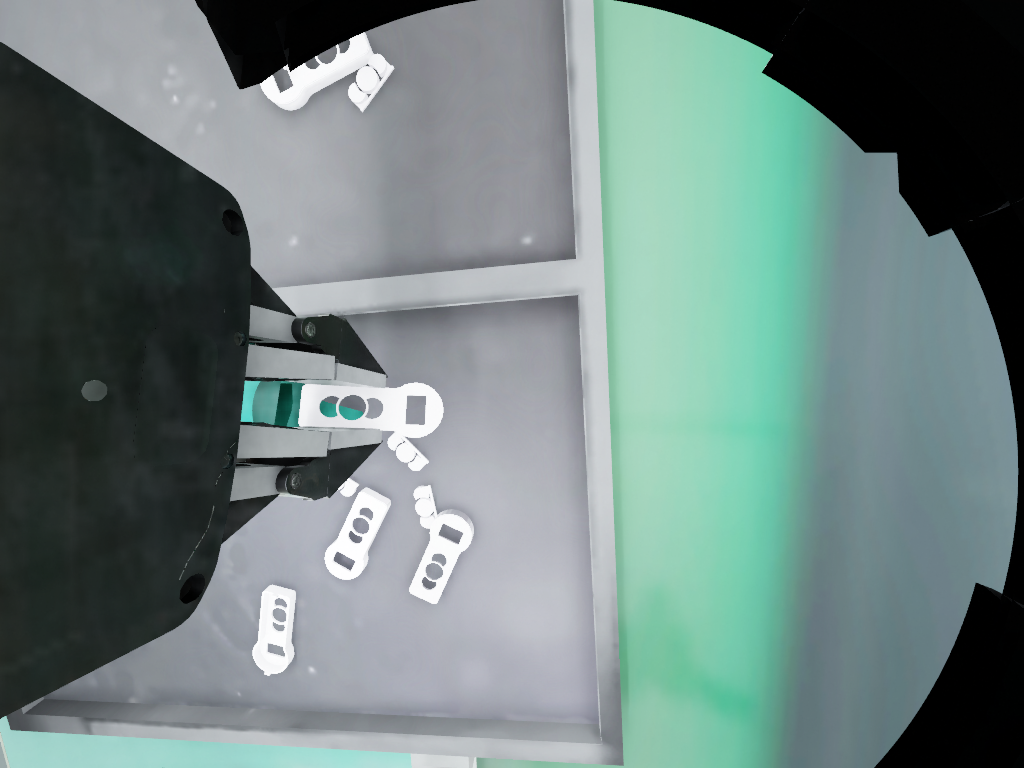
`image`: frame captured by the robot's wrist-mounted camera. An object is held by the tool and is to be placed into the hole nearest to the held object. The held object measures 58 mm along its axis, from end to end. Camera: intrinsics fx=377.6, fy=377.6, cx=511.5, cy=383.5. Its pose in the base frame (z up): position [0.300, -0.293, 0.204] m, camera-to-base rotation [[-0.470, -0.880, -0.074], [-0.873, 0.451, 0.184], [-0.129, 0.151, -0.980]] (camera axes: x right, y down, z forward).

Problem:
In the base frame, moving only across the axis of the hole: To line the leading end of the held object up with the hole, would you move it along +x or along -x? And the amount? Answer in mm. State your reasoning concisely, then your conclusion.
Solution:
Move toward the bottom of the picture ≈ 0.3 mm, along [-0.85, 0.47, 0.24]
Move to the far side ≈ -6.2 mm, along [-0.21, 0.12, -0.97]
x: 0.3 × -0.85 + -6.2 × -0.21 = 1.0 mm
Answer: +x, 1.0 mm
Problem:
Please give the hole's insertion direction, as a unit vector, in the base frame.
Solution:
[0.49, 0.87, 0.00]
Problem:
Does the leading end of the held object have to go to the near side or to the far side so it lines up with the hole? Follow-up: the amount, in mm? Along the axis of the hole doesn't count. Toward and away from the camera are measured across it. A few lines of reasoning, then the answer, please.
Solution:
Leading end at (302, 406), hole at (284, 406)
Gap along the axis ≈ 3.2 mm
Pushed straight in, it lands at (295, 405)
Its miss has a component of 10.6 px to the far side
Scale that way ≈ 1.71 px/mm
Offset = 10.6 / 1.71 = 6.2 mm
Answer: Near side, 6.2 mm
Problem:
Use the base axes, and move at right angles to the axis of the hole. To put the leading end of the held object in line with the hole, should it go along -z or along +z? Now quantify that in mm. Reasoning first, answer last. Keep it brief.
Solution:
Move toward the bottom of the picture ≈ 0.3 mm, along [-0.85, 0.47, 0.24]
Move to the far side ≈ -6.2 mm, along [-0.21, 0.12, -0.97]
z: 0.3 × 0.24 + -6.2 × -0.97 = 6.1 mm
Answer: +z, 6.1 mm
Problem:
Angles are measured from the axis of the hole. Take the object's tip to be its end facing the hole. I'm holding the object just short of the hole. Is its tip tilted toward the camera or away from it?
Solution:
Toward the camera.
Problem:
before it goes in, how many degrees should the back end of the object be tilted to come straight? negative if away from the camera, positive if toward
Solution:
+22°
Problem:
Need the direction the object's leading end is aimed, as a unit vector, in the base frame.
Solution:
[0.52, 0.77, 0.37]
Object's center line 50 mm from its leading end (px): (424, 410)
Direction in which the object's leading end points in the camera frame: [-0.96, -0.06, -0.26]
